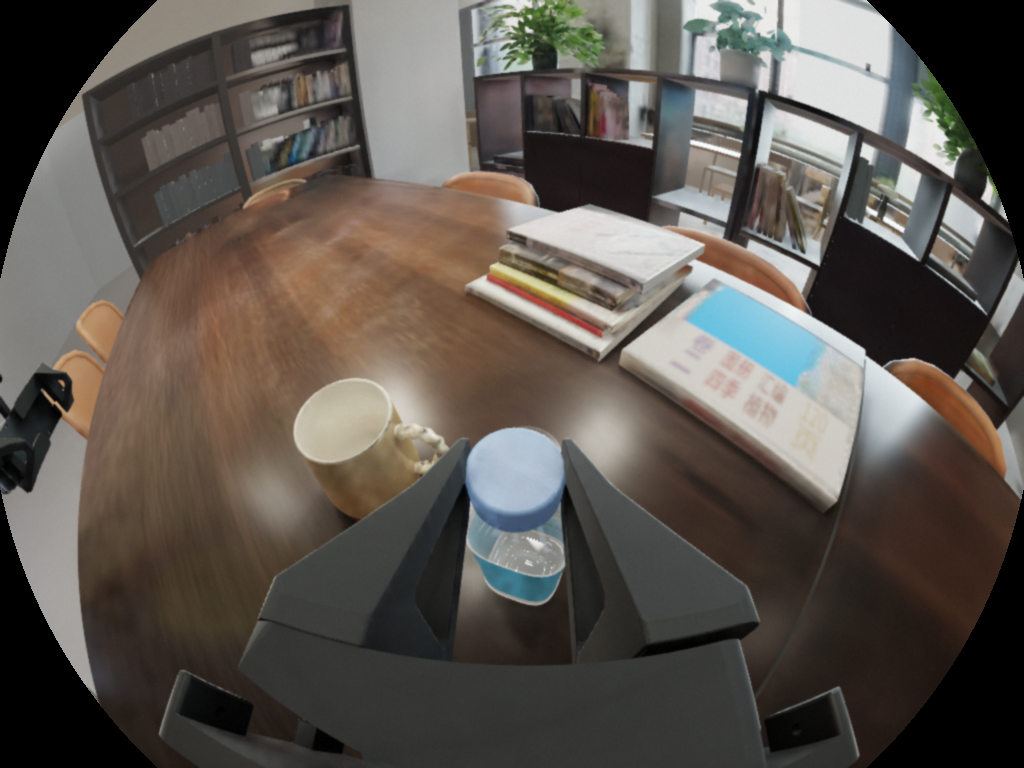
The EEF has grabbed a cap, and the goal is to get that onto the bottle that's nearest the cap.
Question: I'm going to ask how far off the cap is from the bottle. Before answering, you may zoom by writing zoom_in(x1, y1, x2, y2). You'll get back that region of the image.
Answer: zoom_in(420, 400, 660, 640)
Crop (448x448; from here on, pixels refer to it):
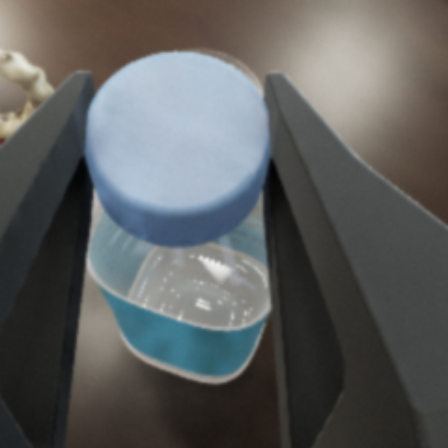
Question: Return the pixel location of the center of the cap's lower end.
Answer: (178, 167)
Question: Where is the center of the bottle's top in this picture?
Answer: (198, 100)
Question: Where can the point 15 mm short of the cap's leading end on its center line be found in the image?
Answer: (177, 129)
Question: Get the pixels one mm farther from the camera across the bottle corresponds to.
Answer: 4.2
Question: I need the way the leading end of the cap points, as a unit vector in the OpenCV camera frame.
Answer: [0.02, 0.65, 0.76]
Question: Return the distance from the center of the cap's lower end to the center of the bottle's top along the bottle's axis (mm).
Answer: 4.4 mm
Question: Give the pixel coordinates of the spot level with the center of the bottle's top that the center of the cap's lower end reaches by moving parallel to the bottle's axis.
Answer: (179, 178)
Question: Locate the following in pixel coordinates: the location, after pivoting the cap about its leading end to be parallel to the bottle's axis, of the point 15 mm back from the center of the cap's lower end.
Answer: (176, 123)
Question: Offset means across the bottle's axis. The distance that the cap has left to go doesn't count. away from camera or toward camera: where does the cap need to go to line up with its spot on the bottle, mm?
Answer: away from camera, 17.4 mm
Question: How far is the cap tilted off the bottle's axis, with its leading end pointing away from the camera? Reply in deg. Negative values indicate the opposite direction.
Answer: +4
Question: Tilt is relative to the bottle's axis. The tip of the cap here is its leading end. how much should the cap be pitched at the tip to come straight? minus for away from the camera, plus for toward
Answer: +4°
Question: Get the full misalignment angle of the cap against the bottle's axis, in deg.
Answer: 4°
